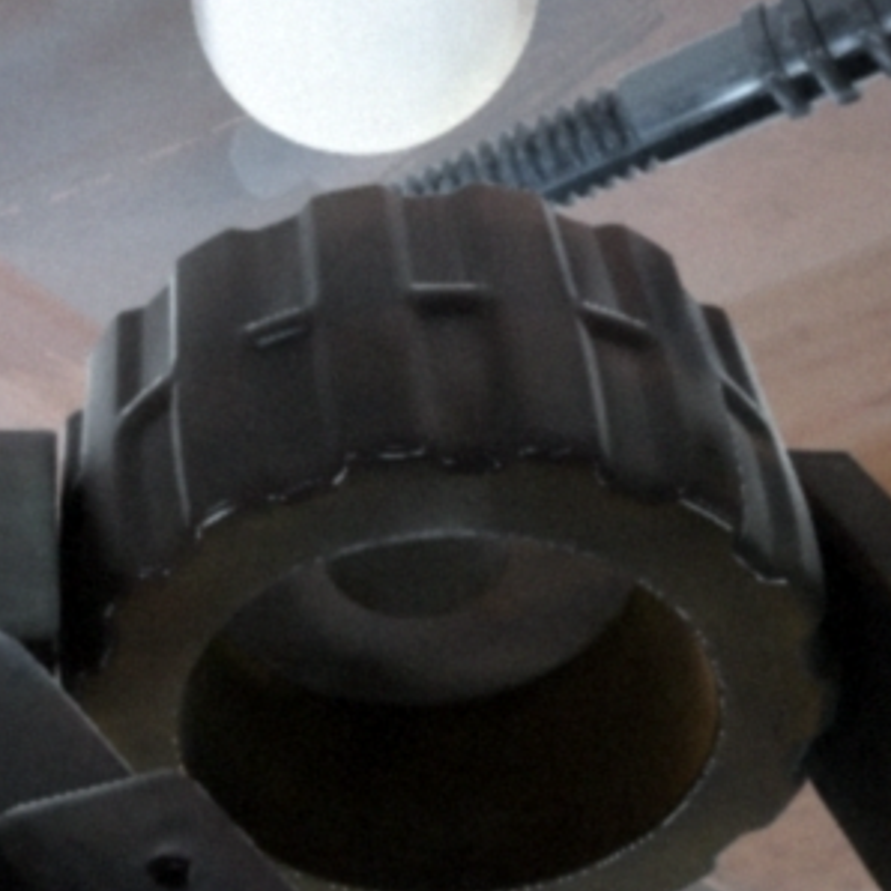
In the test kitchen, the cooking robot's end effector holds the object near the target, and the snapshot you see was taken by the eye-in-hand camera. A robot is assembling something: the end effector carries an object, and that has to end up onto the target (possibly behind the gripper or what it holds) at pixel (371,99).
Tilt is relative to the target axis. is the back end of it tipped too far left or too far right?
right
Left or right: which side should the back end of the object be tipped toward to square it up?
Left
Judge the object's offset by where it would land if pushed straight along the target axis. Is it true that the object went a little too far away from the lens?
Yes
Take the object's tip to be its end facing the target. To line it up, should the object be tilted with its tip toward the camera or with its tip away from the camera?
Tilt it 14° with its tip toward the camera.
